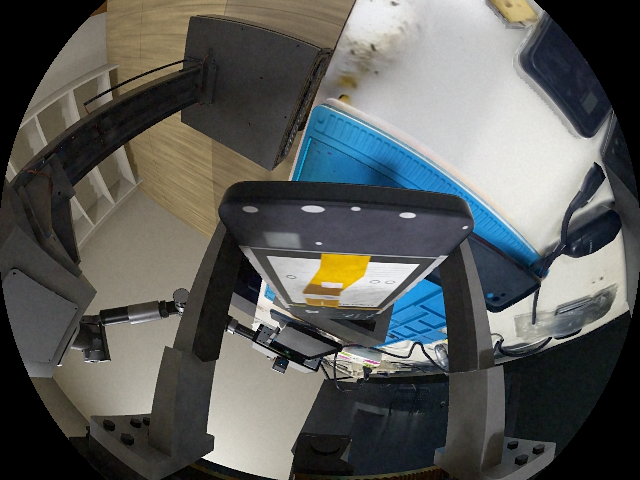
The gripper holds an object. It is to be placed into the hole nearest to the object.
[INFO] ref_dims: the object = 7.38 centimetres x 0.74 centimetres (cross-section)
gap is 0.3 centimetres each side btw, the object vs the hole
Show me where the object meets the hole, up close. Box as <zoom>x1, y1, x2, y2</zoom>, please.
<zoom>190, 50, 580, 440</zoom>
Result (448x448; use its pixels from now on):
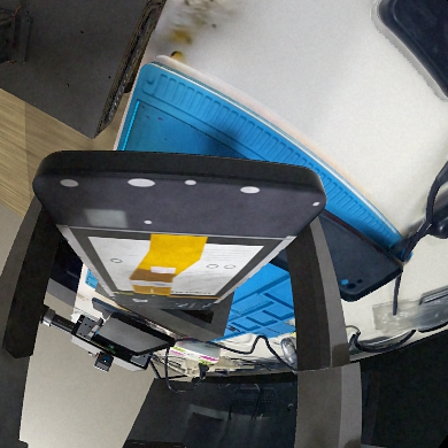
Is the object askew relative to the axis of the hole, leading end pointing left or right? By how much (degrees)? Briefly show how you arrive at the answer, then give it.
Leading end at (163, 304)
50 mm back along its center line: (165, 290)
If it were straight, that would be at (189, 284)
The difference has a component of 22.6 px left
At about 1.51 px/mm, that's 22.6 / 1.51 = 15.0 mm
Its tail end leans asin(15.0 / 50) = 17° that way, so its leading end points right
Answer: right, 17°
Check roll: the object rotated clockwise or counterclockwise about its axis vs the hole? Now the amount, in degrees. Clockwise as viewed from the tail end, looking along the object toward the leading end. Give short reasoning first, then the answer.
Across its leading end, its midline runs from (122, 301) to (204, 305)
Matched to the hole, that would run from (125, 288) to (201, 318)
So it's rolled about 19° counterclockwise
Answer: counterclockwise, 19°
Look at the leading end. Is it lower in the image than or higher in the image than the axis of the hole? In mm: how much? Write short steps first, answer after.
Leading end at (163, 304), hole at (175, 301)
Gap along the axis ≈ 20.6 mm
Pushed straight in, it lands at (155, 309)
Its miss has a component of 9.7 px down in the image
Scale that way ≈ 1.08 px/mm
Offset = 9.7 / 1.08 = 9.0 mm
Answer: lower, 9.0 mm
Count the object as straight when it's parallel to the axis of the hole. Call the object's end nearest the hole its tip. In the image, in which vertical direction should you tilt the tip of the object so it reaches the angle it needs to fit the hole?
Down
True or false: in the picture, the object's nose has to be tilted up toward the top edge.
False
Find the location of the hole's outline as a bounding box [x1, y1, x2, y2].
[132, 275, 214, 324]
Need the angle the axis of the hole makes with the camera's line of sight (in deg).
27°
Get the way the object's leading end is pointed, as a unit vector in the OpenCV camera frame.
[0.02, 0.49, 0.87]
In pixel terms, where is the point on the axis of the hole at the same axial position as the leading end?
(184, 294)
